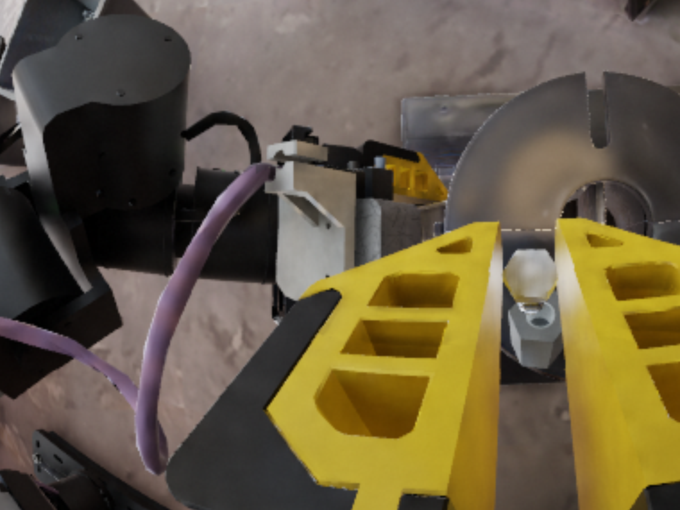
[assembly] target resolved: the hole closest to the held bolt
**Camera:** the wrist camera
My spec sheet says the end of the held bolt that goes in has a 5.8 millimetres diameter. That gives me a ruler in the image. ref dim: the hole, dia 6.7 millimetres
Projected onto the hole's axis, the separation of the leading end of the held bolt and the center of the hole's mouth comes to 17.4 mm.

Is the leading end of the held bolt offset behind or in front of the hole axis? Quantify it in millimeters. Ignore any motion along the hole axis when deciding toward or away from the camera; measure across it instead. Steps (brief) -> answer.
Leading end at [530, 303], hole at [540, 314]
Gap along the axis ≈ 17.4 mm
Pushed straight in, it lands at [529, 322]
Its miss has a component of 8.7 px toward the viewer
Scale that way ≈ 3.54 px/mm
Offset = 8.7 / 3.54 = 2.5 mm
Final answer: in front, 2.5 mm

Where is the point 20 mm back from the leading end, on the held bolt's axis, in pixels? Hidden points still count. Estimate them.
[531, 279]

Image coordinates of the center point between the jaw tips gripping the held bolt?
[528, 241]

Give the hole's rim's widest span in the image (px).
26 px

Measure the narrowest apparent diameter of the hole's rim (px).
24 px

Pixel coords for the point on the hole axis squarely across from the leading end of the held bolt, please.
[542, 294]
